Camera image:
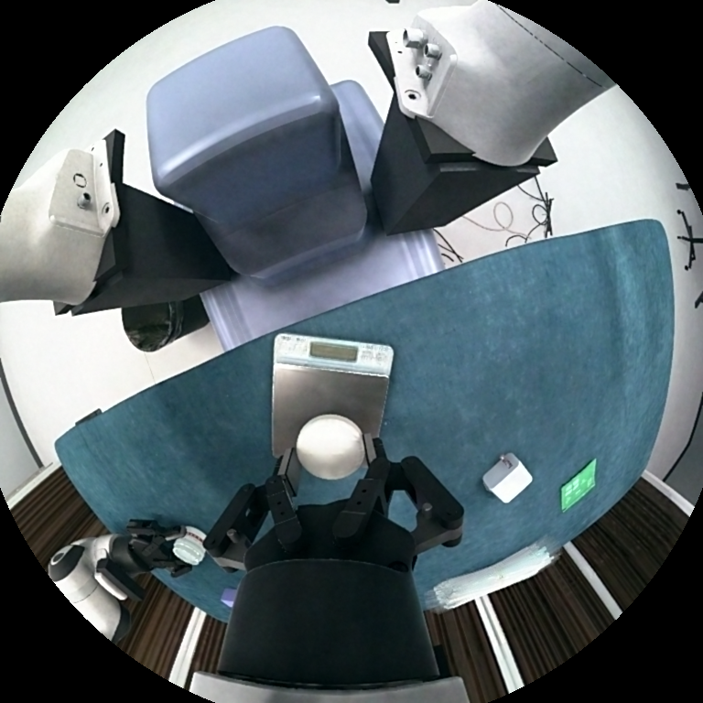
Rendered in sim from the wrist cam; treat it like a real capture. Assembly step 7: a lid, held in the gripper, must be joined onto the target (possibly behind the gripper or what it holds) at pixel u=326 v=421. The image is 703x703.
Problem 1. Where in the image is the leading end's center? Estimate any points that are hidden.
(331, 445)
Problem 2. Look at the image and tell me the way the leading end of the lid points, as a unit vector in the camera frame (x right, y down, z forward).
[-0.01, -0.08, 1.00]
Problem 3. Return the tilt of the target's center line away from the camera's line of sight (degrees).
29
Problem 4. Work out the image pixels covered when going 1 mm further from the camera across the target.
0.9
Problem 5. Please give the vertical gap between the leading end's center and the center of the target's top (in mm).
29.0
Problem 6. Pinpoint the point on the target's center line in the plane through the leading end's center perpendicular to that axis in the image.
(324, 438)
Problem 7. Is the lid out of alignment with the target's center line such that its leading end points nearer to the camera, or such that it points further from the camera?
Further
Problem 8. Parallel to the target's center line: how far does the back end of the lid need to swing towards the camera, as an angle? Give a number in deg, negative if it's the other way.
-9
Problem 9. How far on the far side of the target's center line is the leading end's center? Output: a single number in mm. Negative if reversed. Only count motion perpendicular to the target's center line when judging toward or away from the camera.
+6.6
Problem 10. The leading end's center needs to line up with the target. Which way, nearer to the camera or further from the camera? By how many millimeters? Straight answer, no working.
6.6 mm nearer
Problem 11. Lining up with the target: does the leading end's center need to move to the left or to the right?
Left
